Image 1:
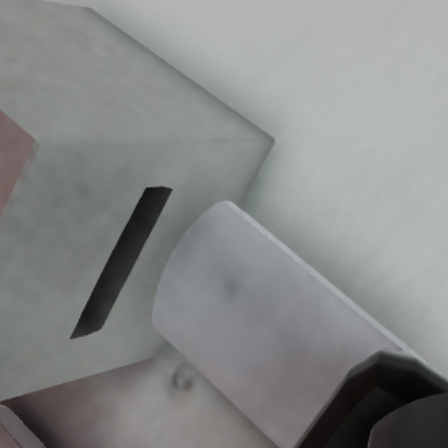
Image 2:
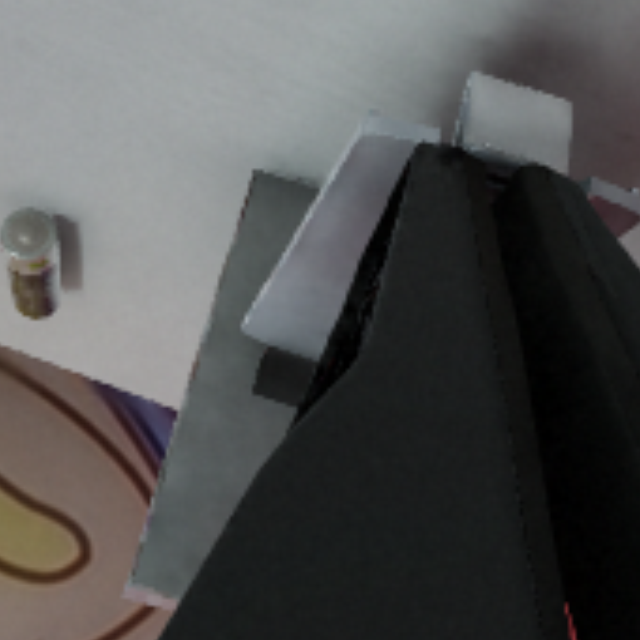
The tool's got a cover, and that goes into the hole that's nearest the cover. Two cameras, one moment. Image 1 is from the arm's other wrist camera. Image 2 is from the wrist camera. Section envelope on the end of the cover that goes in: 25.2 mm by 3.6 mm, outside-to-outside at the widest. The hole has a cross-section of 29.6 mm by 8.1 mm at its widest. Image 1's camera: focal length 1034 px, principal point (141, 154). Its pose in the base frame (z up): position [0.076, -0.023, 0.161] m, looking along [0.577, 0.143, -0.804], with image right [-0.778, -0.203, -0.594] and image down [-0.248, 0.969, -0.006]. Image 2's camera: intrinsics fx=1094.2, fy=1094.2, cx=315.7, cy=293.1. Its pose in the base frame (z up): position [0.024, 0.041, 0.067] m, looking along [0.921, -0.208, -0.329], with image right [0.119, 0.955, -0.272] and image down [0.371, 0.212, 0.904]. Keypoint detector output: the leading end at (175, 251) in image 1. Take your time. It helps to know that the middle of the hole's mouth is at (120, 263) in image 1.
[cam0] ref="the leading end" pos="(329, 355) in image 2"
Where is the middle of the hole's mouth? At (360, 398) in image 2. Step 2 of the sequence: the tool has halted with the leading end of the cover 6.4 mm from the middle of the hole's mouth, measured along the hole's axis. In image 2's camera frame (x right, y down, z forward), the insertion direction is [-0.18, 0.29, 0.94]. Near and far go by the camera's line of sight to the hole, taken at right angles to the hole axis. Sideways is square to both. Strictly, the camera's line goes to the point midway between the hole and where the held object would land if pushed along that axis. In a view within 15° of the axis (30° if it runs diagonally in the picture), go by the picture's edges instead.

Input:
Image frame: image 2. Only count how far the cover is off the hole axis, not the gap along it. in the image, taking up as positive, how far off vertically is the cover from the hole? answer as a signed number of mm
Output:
+4 mm

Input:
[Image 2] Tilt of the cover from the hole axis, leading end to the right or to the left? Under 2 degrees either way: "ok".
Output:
Left

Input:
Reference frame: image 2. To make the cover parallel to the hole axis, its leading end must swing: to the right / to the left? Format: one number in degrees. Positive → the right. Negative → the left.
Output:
2.9

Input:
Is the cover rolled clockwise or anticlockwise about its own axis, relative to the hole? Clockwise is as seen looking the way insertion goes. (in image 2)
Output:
Anticlockwise

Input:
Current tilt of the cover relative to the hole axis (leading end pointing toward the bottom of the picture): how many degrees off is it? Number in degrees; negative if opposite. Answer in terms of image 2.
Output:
1.7
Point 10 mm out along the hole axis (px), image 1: (163, 301)
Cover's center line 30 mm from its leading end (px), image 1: (321, 379)
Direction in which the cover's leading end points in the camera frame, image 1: [-0.68, -0.57, 0.46]
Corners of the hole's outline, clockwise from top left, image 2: (266, 340), (466, 401), (454, 456), (250, 395)
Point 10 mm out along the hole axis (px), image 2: (377, 383)
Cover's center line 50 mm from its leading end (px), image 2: (462, 212)
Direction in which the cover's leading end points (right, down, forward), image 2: [-0.23, 0.31, 0.92]
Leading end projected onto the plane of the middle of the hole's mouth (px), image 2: (320, 366)
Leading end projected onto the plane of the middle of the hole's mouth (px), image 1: (148, 228)

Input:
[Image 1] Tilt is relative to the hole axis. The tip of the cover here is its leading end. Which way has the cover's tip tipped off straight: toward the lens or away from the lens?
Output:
Toward the lens, by 3.2°.

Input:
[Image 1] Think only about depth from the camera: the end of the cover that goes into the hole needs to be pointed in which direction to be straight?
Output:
Away from the camera
